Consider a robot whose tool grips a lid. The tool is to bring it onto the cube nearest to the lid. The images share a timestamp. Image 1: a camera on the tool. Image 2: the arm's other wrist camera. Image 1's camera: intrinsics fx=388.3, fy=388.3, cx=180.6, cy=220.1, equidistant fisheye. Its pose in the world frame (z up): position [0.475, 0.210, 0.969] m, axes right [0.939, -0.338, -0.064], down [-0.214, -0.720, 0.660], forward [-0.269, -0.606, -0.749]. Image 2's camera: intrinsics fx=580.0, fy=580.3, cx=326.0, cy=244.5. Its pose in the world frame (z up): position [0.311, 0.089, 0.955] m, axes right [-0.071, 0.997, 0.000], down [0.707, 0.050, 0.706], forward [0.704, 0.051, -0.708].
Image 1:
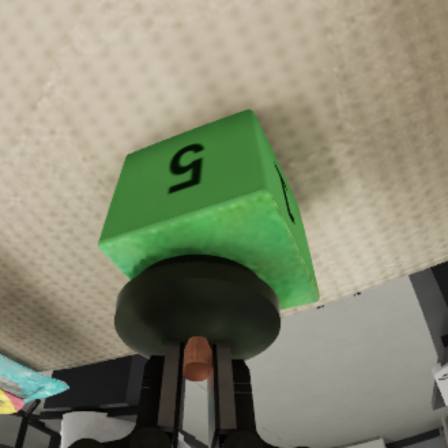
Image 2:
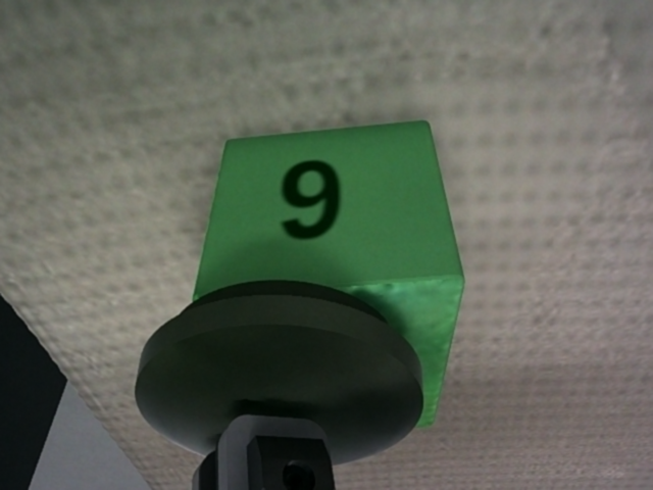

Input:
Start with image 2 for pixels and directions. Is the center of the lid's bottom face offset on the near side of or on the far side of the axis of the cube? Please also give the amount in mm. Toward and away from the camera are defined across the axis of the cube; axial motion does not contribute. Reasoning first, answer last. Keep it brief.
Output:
Image 2: leading end at (284, 354), cube at (322, 373)
Image 1: leading end at (198, 300), cube at (216, 277)
Let g be the gap along the axis, d the offset away from image 2's camera, and s the offset to the right in image 2
s ≈ -9.8 mm
In image 2 it looks -4.6 mm out along the axis: 0.84 g + 0.54 d + 0.02 s = -4.6
In image 1 it looks -7.7 mm across the axis (right is positive): 0.95 d - 0.3 s = -7.7
Solving: g = 2.0 mm, d = -11.2 mm
So: 11.2 mm to the near side

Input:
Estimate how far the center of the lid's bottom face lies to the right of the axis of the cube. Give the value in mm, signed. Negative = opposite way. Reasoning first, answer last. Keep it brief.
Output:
Leading end at (284, 354), cube at (322, 373)
Gap along the axis ≈ 1.9 mm
Pushed straight on, it lands at (284, 348)
Its miss has a component of 38.2 px left
Scale that way ≈ 3.9 px/mm
Offset = 38.2 / 3.9 = 9.8 mm
So: -9.8
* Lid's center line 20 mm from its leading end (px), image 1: (196, 342)
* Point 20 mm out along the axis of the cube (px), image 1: (216, 319)
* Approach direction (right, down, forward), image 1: [0.06, -0.66, 0.75]
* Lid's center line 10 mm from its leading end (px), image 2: (281, 390)
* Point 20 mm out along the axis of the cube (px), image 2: (321, 445)
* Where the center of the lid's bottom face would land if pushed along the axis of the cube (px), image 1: (198, 297)

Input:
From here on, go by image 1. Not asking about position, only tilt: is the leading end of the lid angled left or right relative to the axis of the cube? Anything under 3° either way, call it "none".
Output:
none
